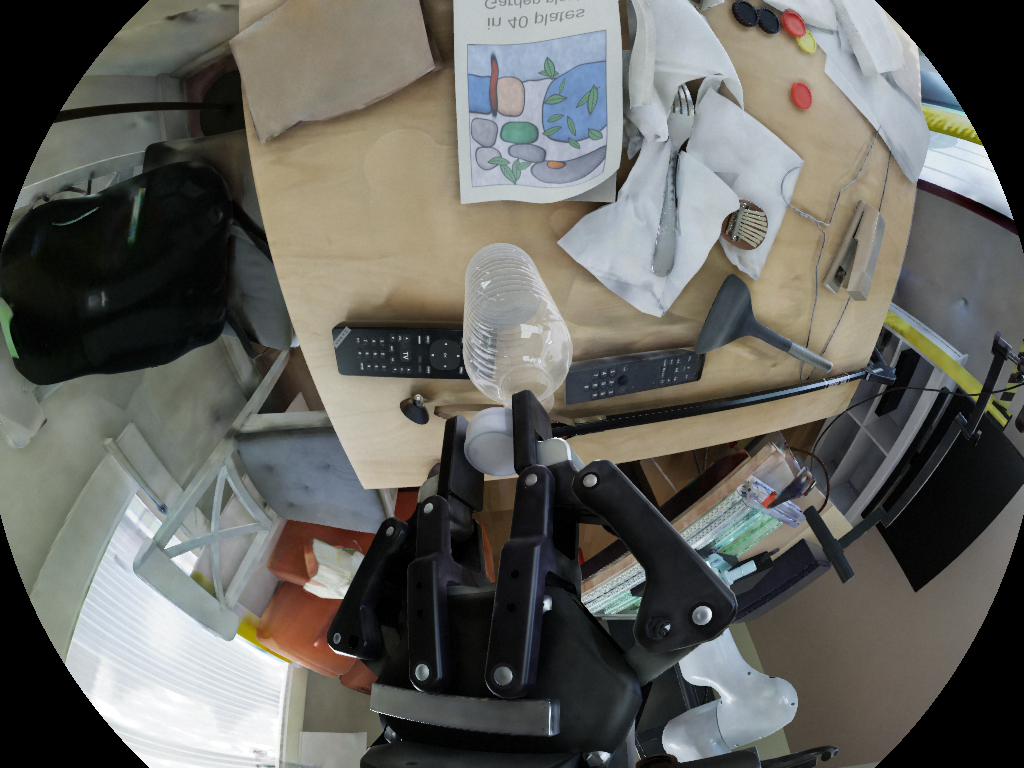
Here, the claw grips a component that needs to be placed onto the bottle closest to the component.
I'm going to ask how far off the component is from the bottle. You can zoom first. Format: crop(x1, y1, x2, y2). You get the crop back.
crop(440, 290, 650, 500)
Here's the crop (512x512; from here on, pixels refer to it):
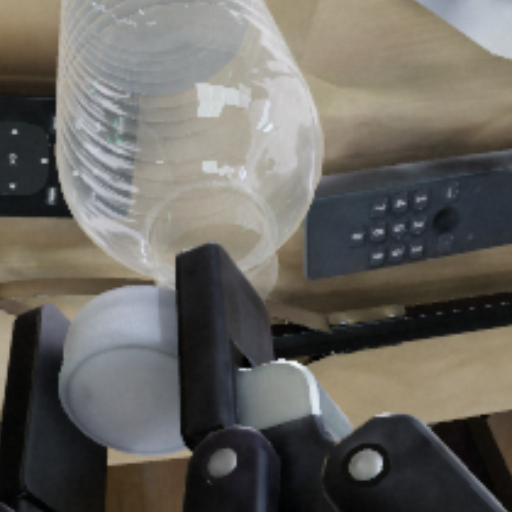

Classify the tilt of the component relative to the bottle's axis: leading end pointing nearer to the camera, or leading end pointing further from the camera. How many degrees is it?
4° further

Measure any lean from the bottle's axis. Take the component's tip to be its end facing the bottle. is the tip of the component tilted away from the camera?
yes

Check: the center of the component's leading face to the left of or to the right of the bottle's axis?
Left

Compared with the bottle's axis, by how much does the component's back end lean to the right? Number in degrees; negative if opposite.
-11

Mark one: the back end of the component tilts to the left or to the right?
left

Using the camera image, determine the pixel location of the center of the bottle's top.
(210, 243)

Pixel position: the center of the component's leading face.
(149, 352)

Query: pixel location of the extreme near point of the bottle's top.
(202, 185)

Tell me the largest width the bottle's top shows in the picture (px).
139

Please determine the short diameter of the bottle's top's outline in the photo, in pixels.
111

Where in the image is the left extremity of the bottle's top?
(140, 255)

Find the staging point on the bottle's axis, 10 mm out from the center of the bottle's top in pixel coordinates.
(217, 275)

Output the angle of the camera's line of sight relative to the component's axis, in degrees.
41

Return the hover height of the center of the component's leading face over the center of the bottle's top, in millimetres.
30.4

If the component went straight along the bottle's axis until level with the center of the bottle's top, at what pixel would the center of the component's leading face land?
(137, 246)
